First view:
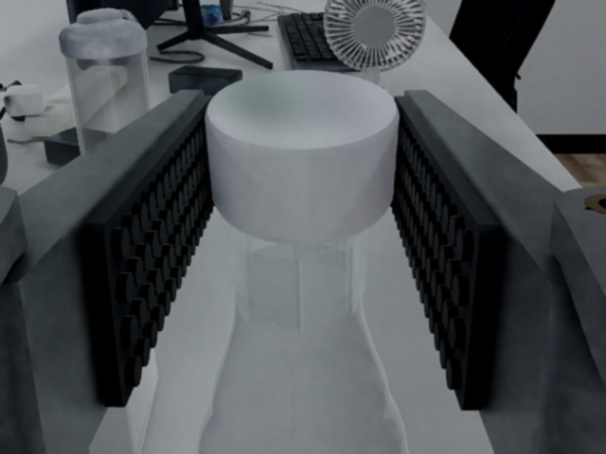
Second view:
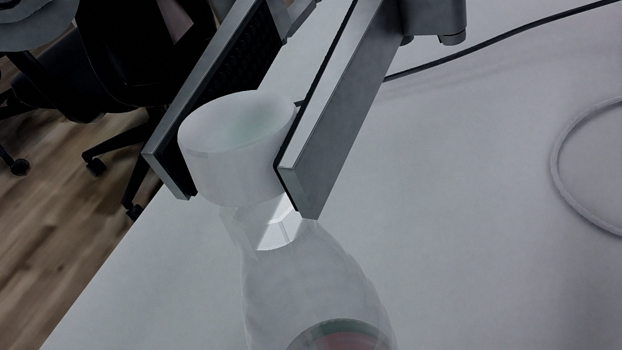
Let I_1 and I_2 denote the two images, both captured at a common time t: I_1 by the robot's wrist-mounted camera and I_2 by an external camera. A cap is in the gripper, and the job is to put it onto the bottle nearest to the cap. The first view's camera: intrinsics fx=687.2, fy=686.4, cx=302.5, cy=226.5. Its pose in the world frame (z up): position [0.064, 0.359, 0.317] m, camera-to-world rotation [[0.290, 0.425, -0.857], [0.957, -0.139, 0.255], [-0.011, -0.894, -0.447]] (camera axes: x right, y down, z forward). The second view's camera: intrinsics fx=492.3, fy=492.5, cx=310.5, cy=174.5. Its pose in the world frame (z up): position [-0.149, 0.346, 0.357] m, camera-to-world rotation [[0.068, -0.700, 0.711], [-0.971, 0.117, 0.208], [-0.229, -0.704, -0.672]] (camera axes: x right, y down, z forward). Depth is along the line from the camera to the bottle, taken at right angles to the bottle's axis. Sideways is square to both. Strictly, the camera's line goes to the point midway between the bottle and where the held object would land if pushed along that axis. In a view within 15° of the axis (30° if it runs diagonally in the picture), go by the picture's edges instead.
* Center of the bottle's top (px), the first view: [294, 224]
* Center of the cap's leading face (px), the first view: [302, 197]
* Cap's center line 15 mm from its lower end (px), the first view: [302, 123]
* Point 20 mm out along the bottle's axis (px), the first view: [292, 124]
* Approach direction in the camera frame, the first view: [0.01, 0.89, 0.45]
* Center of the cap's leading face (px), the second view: [253, 172]
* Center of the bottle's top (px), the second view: [261, 192]
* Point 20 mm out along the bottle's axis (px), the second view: [240, 141]
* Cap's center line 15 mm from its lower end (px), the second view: [239, 129]
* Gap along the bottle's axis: 6.4 mm
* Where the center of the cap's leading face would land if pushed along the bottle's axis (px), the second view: [259, 187]
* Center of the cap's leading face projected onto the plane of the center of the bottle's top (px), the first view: [303, 228]
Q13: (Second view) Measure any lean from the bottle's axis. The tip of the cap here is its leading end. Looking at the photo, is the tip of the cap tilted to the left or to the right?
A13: To the left.
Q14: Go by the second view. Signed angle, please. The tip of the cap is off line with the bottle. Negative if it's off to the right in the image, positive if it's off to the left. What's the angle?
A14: 5°
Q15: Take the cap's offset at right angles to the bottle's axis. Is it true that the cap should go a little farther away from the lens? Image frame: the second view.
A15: No
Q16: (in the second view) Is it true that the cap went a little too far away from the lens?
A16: Yes
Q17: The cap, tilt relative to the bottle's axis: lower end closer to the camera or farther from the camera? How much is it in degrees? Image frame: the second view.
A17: Closer, 6 degrees
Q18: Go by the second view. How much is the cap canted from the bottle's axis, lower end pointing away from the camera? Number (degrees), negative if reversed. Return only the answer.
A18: -6
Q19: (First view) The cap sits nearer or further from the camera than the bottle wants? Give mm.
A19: Nearer, 1.7 mm.
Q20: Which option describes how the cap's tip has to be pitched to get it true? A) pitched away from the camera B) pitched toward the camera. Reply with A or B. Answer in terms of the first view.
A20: B
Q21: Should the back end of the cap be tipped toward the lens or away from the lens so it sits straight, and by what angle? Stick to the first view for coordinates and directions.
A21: Away from the lens, 7°
